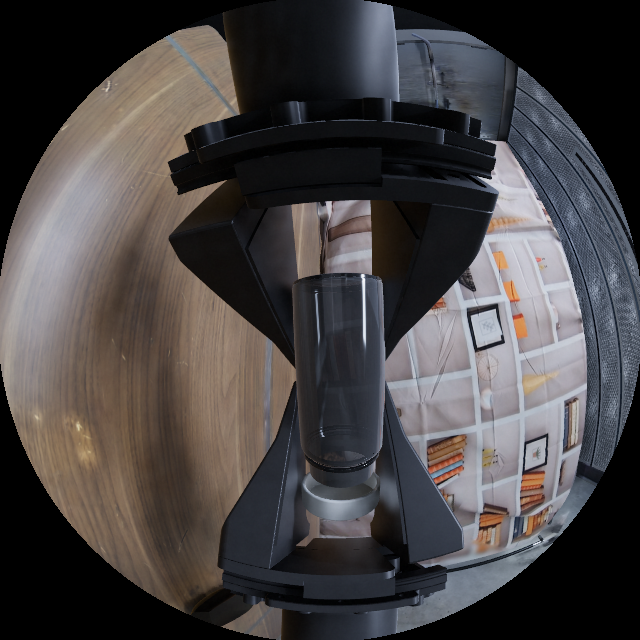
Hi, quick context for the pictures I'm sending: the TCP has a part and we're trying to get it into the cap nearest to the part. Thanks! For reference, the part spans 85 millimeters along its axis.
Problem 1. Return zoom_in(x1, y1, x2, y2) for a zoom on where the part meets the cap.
zoom_in(130, 230, 460, 560)
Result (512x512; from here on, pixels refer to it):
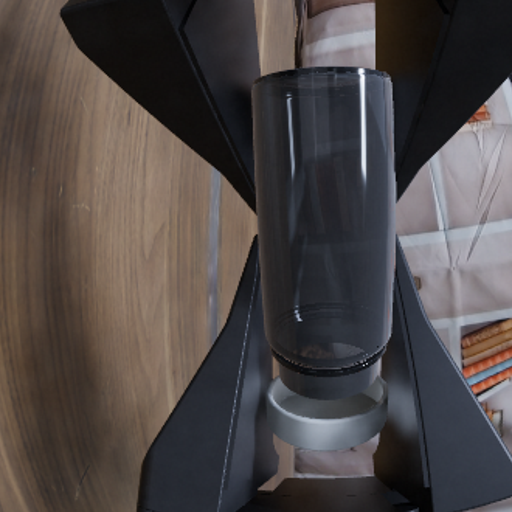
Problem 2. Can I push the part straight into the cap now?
Not yet. Tilt the part's tail end 11 deg away from the camera, pivoting on its leading end. Move the part 6.6 mm towards the camera. Then guide it straight in.
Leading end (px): (328, 368)
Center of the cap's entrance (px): (327, 388)
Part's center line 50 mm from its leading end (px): (326, 214)
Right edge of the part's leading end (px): (377, 366)
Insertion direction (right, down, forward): [0.02, 0.98, -0.19]
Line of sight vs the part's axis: 52 deg
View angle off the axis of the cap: 59 deg
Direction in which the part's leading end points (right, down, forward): [0.04, 1.00, 0.00]
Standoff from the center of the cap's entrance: 3.7 mm
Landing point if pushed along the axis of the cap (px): (328, 378)
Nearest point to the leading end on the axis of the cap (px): (327, 378)
